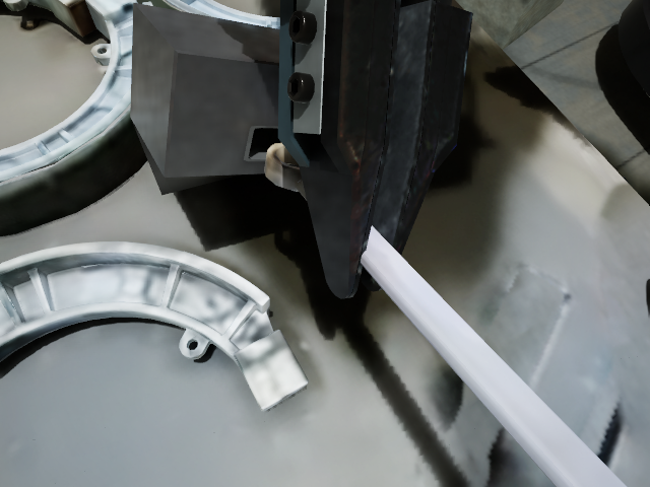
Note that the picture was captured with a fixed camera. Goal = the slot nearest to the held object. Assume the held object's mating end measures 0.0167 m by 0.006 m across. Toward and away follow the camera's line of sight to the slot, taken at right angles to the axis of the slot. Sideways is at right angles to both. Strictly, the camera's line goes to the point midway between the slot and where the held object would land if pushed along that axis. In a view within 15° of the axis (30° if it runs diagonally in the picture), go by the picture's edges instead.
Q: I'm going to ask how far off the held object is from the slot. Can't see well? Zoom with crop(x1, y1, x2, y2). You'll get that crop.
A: crop(180, 30, 450, 300)
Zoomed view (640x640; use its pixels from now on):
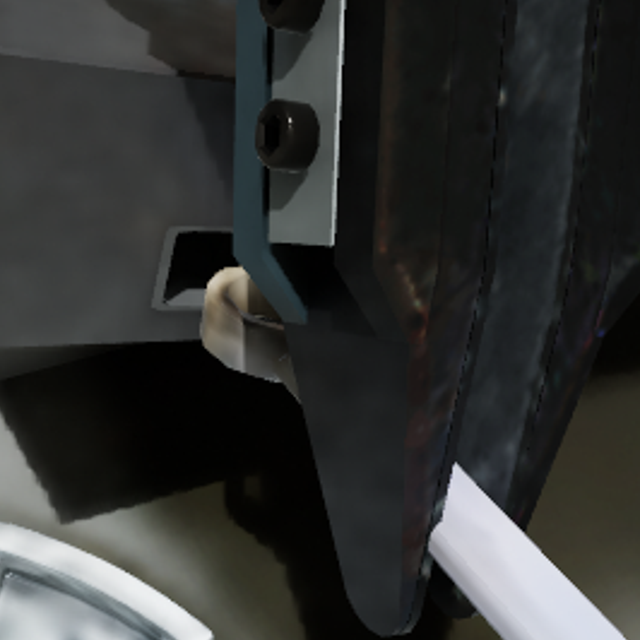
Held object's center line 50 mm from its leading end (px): [497, 562]

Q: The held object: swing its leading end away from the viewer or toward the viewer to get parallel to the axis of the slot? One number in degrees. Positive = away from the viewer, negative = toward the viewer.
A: -1
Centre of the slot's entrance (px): [247, 270]
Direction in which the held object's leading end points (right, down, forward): [-0.51, -0.62, 0.60]
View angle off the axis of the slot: 41°
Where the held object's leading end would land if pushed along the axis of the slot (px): [242, 284]

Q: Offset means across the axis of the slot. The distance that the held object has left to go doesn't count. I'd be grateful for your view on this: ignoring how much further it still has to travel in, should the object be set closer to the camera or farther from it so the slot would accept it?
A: closer

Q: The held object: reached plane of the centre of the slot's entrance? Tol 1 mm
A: Yes
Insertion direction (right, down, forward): [-0.52, -0.62, 0.59]

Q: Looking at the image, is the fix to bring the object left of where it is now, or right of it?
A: The fix is to bring it right.

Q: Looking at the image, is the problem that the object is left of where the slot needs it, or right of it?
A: It's left of it.
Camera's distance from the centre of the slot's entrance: 12.3 cm
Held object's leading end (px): [243, 286]

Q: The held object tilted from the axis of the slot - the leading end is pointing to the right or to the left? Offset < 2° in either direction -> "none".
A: none

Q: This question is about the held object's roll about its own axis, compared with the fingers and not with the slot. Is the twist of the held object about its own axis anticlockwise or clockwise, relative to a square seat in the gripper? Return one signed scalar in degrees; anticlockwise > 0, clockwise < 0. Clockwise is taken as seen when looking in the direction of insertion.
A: 4
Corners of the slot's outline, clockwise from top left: [176, 230], [328, 234], [307, 304], [161, 307]
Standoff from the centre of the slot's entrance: 0 mm
